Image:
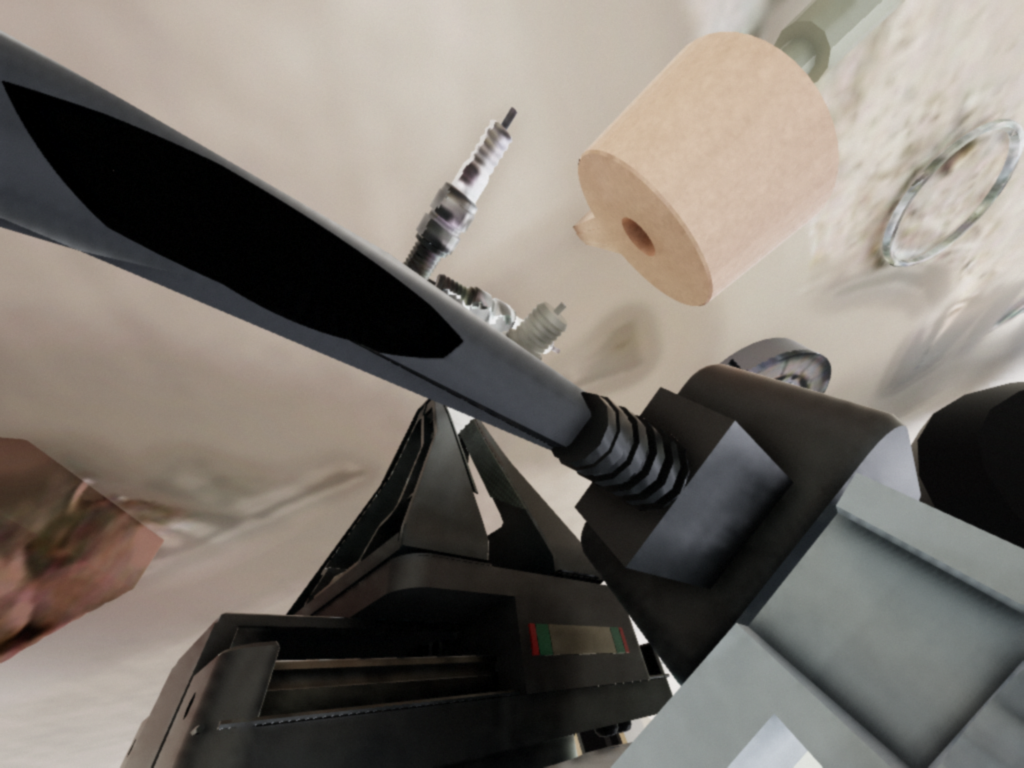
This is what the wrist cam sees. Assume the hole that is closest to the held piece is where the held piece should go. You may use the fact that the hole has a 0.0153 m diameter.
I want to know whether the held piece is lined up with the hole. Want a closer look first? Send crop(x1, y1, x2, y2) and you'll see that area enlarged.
crop(490, 180, 700, 390)
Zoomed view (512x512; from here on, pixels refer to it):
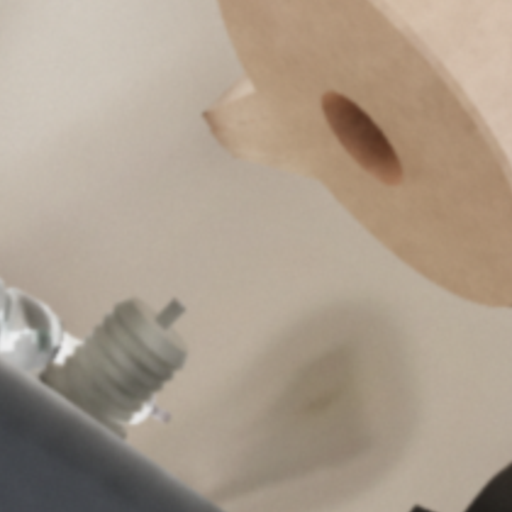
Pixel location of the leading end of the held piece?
(182, 301)
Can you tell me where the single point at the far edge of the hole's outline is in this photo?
(347, 152)
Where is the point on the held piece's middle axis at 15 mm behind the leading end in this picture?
(107, 379)
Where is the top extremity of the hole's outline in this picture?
(322, 93)
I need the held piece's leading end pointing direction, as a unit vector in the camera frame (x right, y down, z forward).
[0.65, -0.65, -0.40]
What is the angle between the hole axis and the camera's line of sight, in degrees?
73
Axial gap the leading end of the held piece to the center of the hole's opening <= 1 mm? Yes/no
No
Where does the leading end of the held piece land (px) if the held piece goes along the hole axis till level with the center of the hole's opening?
(363, 135)
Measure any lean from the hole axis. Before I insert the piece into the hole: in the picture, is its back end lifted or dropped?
Dropped
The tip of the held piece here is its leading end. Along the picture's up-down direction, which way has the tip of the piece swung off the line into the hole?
Upward
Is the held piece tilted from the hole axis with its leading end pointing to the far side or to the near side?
Near side
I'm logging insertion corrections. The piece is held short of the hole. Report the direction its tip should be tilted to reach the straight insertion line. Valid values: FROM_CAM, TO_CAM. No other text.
FROM_CAM
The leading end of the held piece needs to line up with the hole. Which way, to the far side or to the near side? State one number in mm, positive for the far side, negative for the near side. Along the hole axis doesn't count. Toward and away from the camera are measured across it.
1.6
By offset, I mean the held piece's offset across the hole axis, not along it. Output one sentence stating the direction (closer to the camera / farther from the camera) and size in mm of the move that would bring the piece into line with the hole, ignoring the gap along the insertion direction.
Move it 1.6 mm farther from the camera.
